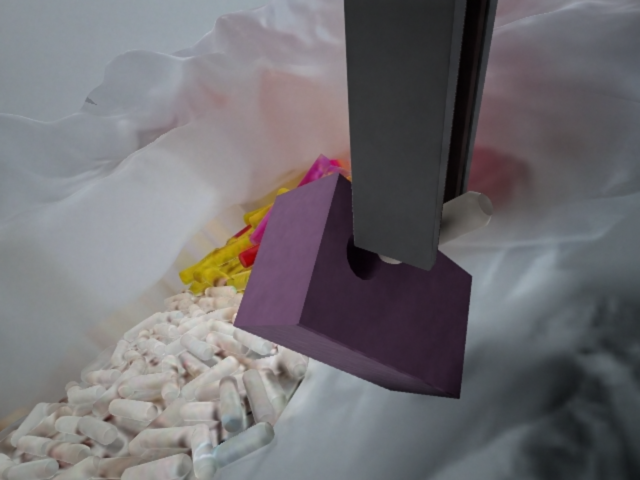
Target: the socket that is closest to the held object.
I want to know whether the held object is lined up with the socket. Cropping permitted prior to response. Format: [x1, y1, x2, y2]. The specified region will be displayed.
[310, 120, 520, 330]
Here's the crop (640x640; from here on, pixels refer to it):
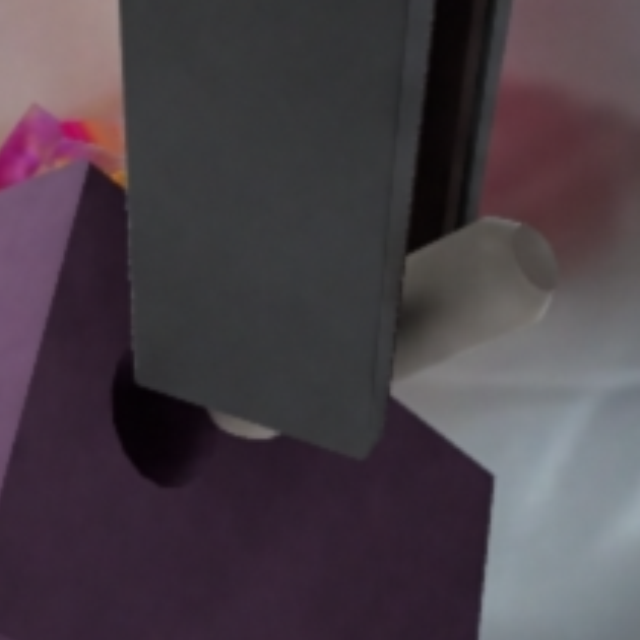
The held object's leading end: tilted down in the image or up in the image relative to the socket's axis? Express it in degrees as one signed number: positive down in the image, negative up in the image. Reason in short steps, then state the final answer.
Leading end at (226, 400)
30 mm back along its center line: (503, 272)
If it were straight, that would be at (541, 343)
The difference has a component of 76.1 px up in the image
At about 13.64 px/mm, that's 76.1 / 13.64 = 5.6 mm
Its tail end leans asin(5.6 / 30) = 11° that way, so its leading end points down in the image
So: 11
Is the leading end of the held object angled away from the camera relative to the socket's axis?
Yes
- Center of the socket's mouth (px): (166, 410)
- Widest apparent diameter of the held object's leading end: 85 px
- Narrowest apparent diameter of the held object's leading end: 57 px
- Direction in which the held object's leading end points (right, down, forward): [-0.56, 0.33, 0.76]
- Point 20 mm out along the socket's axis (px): (344, 377)
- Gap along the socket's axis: 7.0 mm
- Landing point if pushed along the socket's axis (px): (169, 410)
